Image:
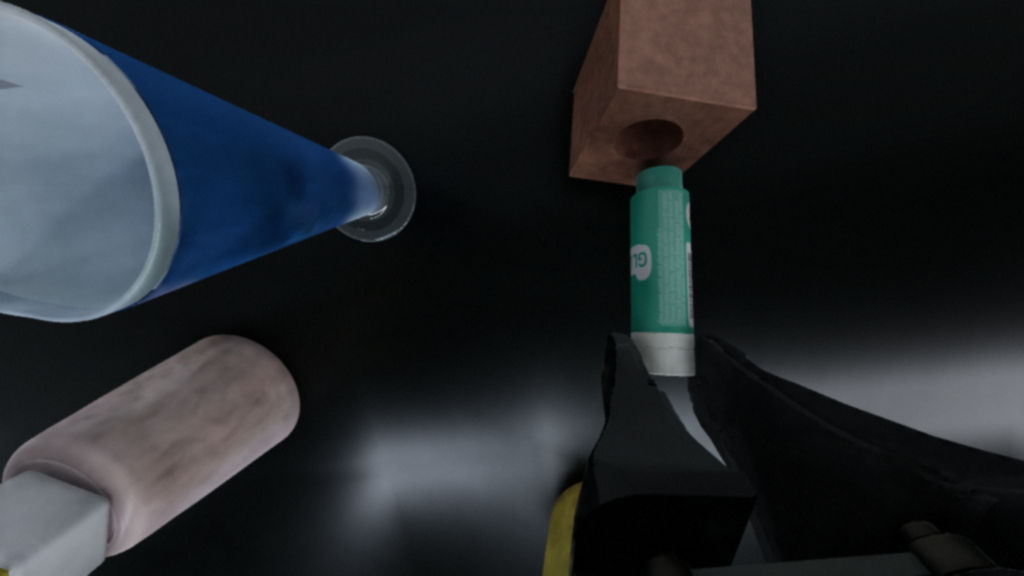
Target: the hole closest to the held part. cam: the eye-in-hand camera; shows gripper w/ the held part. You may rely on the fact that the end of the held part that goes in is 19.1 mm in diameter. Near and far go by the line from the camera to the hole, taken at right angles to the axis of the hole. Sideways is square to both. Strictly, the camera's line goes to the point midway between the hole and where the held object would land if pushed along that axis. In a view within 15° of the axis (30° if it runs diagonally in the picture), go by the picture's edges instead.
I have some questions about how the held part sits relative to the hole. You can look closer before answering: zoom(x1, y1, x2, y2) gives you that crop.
zoom(500, 20, 870, 390)
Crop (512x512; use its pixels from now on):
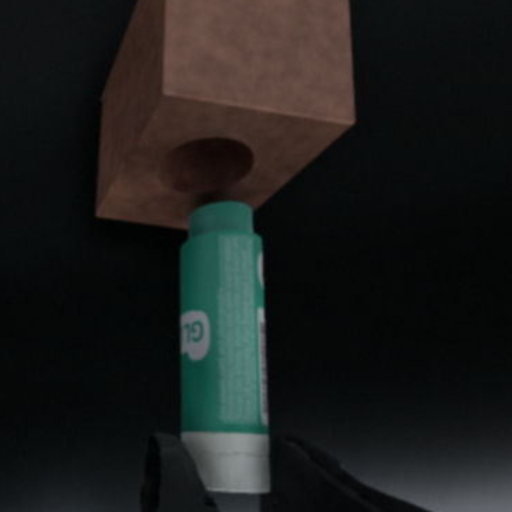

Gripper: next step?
Tilt the held part's back end 4° nearer to the camera, pivoting on its leading end. Shift the held part 4 mm to the left and 13 mm nearer to the camera. Then guide it straight in.

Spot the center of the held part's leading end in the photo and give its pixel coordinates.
x=219, y=215

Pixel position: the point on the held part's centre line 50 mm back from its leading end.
x=223, y=411

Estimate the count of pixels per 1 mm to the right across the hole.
4.6

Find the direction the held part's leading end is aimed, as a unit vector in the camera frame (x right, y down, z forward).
[0.04, -0.99, 0.15]

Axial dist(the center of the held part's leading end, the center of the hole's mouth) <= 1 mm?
No

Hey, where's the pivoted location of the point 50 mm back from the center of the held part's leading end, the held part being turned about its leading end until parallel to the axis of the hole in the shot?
x=217, y=409

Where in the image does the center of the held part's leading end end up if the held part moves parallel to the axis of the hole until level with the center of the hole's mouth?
x=219, y=196
